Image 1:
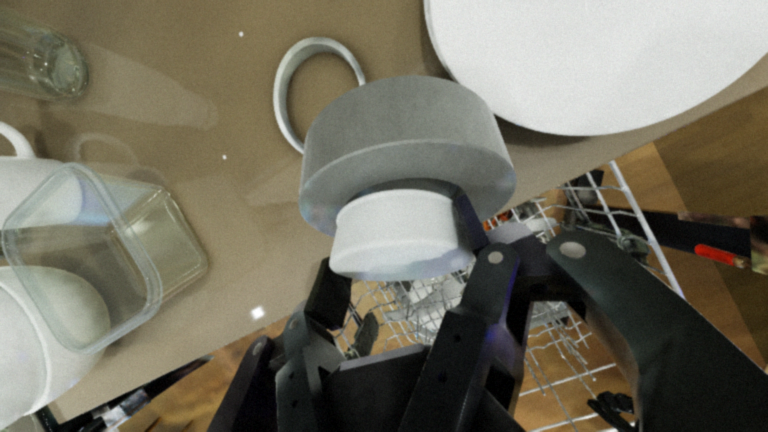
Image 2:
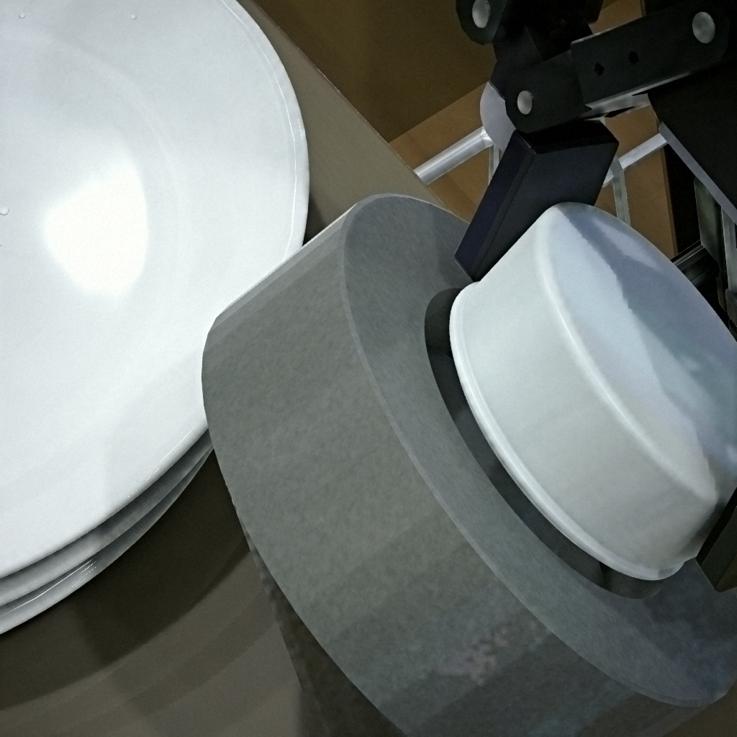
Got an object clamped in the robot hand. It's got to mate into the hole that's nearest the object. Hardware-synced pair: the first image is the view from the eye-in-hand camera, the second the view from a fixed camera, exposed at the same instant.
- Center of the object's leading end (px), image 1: [397, 218]
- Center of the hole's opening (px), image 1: [405, 213]
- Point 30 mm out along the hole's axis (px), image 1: [410, 262]
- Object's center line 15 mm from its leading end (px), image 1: [399, 243]
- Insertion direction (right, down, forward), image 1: [-0.06, -0.90, 0.43]
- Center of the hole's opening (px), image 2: [549, 440]
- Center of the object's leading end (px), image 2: [561, 435]
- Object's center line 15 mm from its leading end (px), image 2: [619, 393]
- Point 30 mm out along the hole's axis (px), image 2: [666, 355]
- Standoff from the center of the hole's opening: 5.0 mm
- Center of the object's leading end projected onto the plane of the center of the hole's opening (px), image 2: [542, 449]
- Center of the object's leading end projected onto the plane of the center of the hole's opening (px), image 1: [396, 211]

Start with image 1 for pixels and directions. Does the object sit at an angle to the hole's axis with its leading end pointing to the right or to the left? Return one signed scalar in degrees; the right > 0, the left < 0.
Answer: 1

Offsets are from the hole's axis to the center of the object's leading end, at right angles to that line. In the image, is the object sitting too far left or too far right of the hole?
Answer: Left

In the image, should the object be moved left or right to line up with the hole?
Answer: Right

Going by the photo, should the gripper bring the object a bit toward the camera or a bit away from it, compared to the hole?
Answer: A bit away from the camera, 4.0 mm.

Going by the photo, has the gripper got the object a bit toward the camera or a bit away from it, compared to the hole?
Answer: A bit toward the camera, 4.0 mm.

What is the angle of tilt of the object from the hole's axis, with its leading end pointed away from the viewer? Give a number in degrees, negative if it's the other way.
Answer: 1
